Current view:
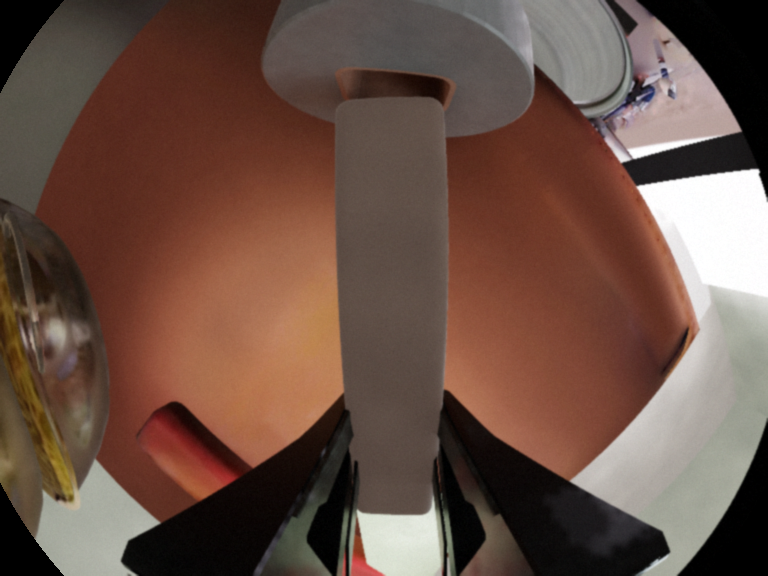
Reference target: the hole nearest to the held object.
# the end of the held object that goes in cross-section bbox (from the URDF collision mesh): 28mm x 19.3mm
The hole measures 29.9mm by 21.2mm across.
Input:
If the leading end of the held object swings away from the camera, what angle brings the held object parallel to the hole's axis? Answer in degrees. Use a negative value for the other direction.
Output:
1
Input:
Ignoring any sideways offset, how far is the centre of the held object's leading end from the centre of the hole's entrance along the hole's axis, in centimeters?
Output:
0.7 cm
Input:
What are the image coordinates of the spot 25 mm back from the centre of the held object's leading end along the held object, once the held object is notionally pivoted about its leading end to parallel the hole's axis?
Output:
[378, 191]
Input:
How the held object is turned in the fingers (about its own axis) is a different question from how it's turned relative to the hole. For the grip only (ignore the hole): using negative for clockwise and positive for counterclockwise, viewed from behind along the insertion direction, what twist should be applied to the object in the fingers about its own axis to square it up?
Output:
-3°
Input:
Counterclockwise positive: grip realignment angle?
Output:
-3°
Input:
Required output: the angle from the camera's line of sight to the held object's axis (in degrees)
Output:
65
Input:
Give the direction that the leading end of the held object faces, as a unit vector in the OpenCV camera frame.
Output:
[-0.02, -0.99, -0.16]
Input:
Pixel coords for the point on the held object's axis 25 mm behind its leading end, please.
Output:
[392, 192]
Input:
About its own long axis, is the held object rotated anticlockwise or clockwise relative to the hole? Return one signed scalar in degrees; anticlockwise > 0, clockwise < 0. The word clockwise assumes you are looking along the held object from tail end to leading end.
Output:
2
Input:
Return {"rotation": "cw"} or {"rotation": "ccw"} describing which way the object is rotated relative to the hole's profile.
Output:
{"rotation": "ccw"}
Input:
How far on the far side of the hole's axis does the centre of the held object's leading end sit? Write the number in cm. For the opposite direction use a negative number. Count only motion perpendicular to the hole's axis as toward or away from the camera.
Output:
-0.2
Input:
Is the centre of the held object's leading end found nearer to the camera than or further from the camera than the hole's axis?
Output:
nearer
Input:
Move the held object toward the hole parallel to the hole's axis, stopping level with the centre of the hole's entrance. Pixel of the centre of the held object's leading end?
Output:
[392, 87]
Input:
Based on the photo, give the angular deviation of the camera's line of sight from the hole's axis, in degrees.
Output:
61
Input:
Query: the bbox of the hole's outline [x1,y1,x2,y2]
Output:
[338, 69, 453, 112]
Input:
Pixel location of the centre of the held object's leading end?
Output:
[389, 107]
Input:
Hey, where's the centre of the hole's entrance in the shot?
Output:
[395, 90]
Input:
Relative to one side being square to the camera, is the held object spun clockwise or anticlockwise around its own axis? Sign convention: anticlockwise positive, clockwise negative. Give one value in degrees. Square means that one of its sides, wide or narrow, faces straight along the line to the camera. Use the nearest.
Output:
2
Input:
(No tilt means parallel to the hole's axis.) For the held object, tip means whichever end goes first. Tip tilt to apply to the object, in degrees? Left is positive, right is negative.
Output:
-8°
